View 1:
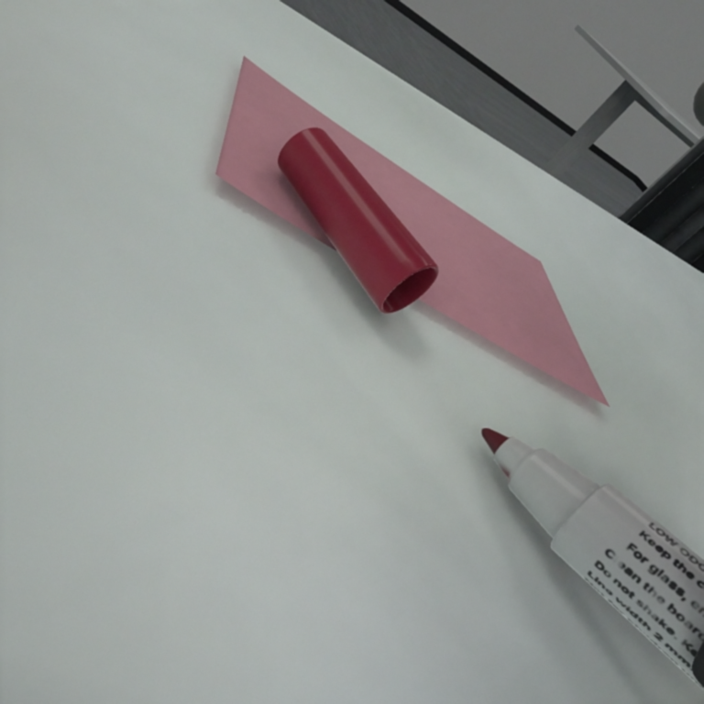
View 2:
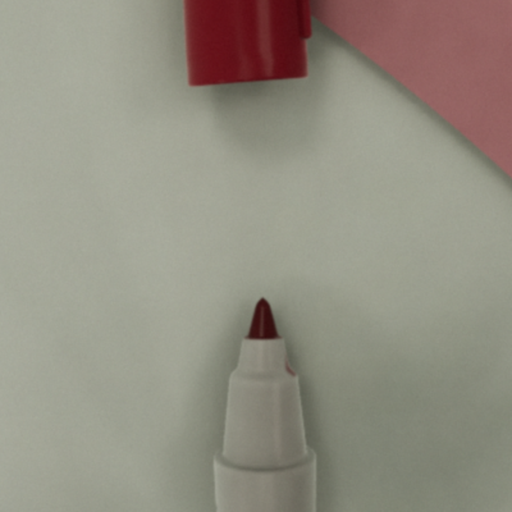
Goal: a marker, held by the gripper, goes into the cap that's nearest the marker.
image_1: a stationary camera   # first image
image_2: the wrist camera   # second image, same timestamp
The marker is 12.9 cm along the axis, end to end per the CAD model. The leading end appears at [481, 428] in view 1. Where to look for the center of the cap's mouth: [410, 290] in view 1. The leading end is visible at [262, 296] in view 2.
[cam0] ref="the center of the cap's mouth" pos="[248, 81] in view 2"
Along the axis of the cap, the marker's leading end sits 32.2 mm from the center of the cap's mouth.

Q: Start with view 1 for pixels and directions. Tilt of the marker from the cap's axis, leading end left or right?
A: left
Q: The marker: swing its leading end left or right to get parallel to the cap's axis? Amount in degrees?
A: right, 12 degrees
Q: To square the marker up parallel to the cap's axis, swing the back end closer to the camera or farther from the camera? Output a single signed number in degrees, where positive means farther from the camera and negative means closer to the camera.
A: 10
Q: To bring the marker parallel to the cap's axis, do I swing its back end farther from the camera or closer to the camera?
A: farther
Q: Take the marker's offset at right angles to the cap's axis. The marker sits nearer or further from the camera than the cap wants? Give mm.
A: Further, 2.3 mm.
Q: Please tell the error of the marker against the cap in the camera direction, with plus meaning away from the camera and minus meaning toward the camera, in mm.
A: +2.3 mm
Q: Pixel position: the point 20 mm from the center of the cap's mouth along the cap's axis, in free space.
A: [466, 363]
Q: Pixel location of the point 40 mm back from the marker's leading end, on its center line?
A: [648, 574]
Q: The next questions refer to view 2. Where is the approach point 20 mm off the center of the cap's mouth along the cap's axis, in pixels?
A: [259, 227]
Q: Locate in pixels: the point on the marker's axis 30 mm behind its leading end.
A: [265, 482]
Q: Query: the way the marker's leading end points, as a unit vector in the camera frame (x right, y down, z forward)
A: [0.00, -0.97, -0.22]
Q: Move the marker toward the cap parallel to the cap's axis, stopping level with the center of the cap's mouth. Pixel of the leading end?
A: [246, 82]
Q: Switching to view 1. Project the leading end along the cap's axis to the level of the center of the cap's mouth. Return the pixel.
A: [391, 309]
